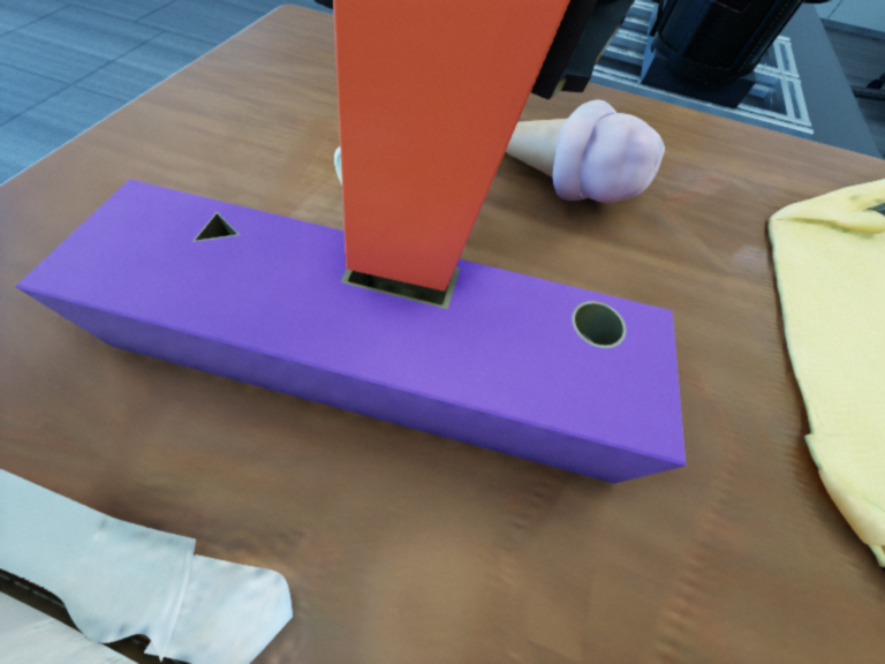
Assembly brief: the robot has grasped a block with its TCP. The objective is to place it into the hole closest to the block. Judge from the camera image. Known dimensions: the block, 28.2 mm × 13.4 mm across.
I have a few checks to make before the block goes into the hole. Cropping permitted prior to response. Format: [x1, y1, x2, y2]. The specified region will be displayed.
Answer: [240, 0, 660, 420]
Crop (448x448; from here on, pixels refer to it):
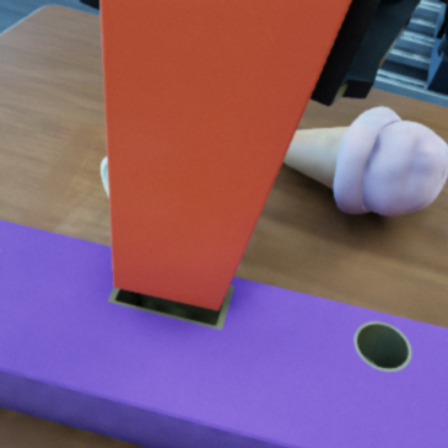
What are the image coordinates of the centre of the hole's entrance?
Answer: (172, 293)
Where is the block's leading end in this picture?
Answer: (171, 279)
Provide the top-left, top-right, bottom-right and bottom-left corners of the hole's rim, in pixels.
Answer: (132, 263), (228, 286), (216, 326), (114, 300)
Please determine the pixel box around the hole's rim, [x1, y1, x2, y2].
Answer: [114, 263, 228, 326]
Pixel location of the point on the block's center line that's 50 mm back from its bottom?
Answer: (206, 88)
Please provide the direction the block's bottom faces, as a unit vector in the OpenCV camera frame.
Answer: [-0.21, 0.41, 0.89]
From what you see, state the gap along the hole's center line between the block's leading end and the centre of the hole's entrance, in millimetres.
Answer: 5.4 mm
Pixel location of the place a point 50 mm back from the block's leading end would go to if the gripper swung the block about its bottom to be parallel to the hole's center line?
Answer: (162, 67)
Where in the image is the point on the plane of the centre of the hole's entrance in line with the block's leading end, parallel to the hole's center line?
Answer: (171, 292)
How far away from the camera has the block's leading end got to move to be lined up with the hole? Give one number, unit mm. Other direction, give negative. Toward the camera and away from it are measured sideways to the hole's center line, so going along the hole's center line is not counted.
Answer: -0.4
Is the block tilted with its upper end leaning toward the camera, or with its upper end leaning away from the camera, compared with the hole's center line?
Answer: toward
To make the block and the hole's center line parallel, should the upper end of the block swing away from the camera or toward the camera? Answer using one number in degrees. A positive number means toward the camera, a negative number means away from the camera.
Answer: -5
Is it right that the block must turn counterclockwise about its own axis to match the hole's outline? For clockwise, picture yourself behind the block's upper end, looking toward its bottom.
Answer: no
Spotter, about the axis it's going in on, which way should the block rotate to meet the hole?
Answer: Clockwise
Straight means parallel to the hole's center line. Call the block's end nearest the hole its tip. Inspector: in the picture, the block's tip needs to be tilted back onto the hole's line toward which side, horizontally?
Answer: Right
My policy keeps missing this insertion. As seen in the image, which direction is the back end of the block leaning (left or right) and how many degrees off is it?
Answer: Right, 8 degrees
